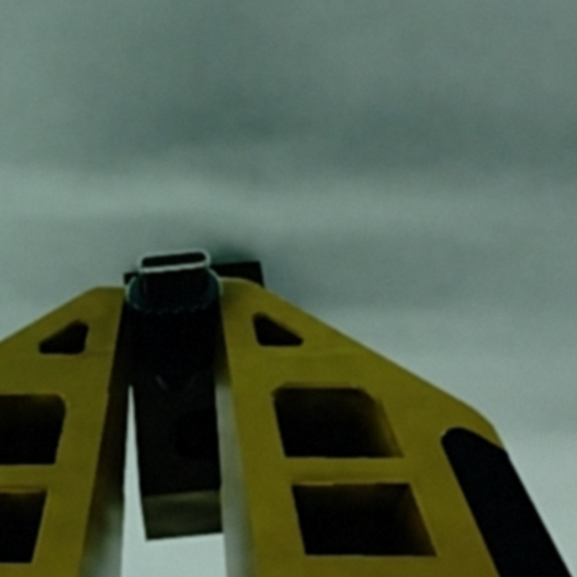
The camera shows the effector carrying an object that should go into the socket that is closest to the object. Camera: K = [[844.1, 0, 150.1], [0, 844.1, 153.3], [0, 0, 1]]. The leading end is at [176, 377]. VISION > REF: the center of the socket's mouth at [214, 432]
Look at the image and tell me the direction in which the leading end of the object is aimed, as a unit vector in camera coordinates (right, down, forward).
[0.03, 0.60, 0.80]
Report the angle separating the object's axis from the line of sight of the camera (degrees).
22°
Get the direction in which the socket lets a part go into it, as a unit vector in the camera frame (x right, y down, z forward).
[0.04, 0.62, 0.78]
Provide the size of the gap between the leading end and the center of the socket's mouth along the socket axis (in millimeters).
13 mm
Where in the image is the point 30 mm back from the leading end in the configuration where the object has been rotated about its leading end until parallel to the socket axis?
[173, 271]
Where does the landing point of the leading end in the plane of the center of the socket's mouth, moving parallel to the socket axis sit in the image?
[177, 411]
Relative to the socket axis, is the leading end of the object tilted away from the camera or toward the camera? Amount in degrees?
away, 2°
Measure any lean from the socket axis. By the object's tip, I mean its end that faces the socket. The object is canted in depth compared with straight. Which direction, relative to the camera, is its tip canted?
Away from the camera
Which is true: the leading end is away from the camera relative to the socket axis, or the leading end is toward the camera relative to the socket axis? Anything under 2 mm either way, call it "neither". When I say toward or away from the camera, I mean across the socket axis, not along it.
away
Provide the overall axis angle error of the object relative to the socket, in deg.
2°
